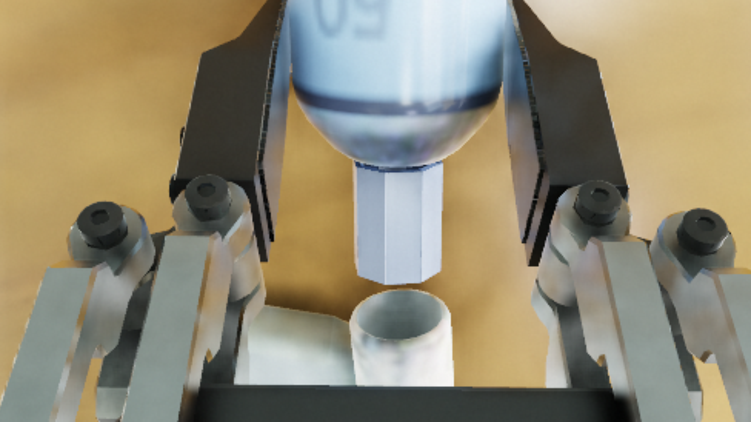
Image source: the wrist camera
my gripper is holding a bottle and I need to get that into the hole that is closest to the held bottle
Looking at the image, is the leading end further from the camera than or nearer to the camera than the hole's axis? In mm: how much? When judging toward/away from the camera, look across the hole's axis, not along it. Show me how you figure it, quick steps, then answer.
Leading end at [397, 266], hole at [399, 314]
Gap along the axis ≈ 18.0 mm
Pushed straight in, it lands at [403, 339]
Its miss has a component of 26.1 px nearer to the camera
Scale that way ≈ 2.73 px/mm
Offset = 26.1 / 2.73 = 9.6 mm
Answer: 9.6 mm nearer
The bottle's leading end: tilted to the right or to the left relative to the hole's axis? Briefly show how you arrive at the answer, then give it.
Leading end at [397, 266]
30 mm back along its center line: [397, 119]
If it were straight, that would be at [386, 125]
The difference has a component of 11.9 px to the right
At about 5.4 px/mm, that's 11.9 / 5.4 = 2.2 mm
Its tail end leans asin(2.2 / 30) = 4° that way, so its leading end points to the left
Answer: left
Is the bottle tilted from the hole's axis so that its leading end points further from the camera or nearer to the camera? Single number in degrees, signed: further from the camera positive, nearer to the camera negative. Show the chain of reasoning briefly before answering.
Leading end at [397, 266]
30 mm back along its center line: [397, 119]
If it were straight, that would be at [386, 125]
The difference has a component of 6.9 px further from the camera
At about 1.95 px/mm, that's 6.9 / 1.95 = 3.5 mm
Its tail end leans asin(3.5 / 30) = 7° that way, so its leading end points nearer to the camera
Answer: -7
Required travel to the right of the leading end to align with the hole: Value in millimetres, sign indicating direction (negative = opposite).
-0.3
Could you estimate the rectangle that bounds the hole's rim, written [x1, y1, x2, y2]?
[357, 290, 442, 340]
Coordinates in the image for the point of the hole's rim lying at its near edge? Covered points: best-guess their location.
[401, 339]
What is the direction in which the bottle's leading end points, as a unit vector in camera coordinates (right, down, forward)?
[0.00, 0.94, 0.33]
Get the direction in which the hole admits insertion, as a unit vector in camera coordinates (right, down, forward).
[0.07, 0.89, 0.45]
